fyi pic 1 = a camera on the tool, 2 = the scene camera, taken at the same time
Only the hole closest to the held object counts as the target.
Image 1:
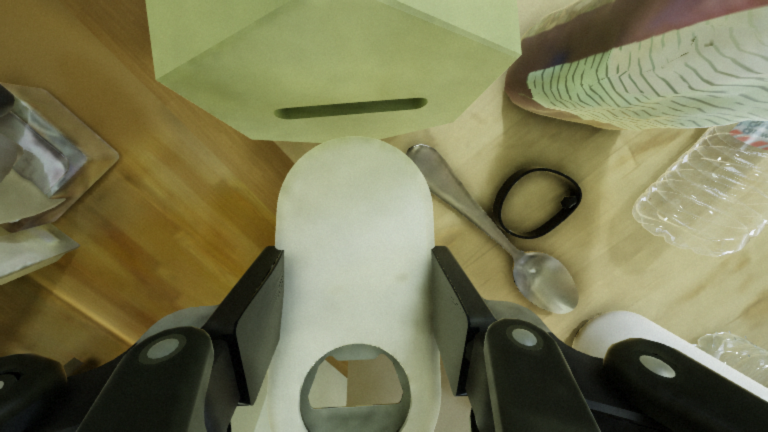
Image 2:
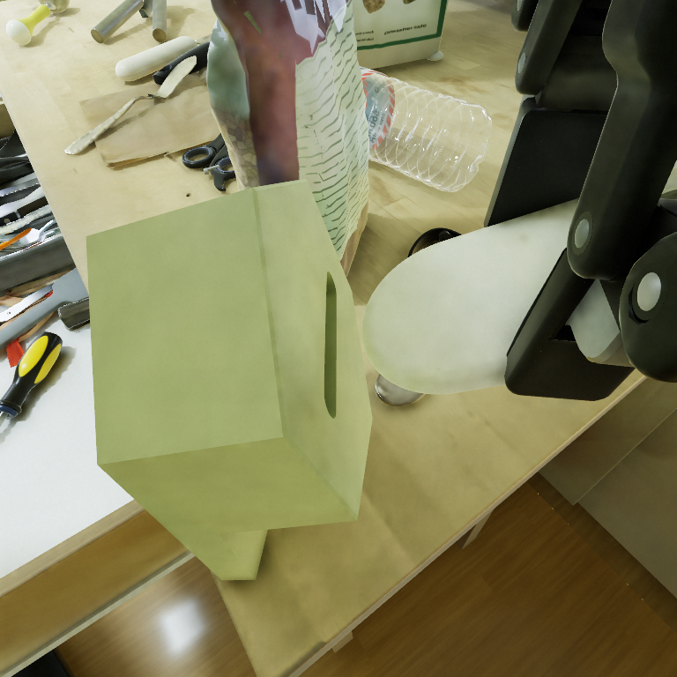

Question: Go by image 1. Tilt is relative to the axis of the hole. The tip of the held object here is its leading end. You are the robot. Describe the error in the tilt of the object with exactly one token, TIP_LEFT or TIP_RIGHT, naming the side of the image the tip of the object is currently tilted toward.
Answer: TIP_RIGHT
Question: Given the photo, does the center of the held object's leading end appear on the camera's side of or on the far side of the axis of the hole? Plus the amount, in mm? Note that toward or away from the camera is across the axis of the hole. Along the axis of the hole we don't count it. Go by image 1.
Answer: far side, 1 mm
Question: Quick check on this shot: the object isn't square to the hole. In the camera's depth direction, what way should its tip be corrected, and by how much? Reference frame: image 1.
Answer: Toward the camera, 11.6°
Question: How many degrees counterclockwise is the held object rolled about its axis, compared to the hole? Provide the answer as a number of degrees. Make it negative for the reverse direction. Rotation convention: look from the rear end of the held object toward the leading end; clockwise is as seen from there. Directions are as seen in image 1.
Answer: -1.3
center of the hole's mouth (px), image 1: (352, 108)
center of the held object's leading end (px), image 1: (357, 137)
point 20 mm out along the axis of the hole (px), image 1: (358, 167)
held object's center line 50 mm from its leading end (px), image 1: (356, 288)
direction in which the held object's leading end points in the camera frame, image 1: [-0.02, -0.98, 0.18]
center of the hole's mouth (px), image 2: (331, 337)
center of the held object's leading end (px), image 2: (363, 330)
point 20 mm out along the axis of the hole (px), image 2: (398, 323)
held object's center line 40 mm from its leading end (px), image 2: (506, 293)
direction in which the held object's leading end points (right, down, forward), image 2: [-0.87, 0.23, 0.44]
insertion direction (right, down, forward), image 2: [-0.95, 0.19, 0.23]
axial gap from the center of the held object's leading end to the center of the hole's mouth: 10 mm
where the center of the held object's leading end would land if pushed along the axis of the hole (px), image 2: (331, 337)
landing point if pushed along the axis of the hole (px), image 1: (353, 109)
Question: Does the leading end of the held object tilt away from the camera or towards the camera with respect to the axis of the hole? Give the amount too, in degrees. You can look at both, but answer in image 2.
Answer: away, 12.6°
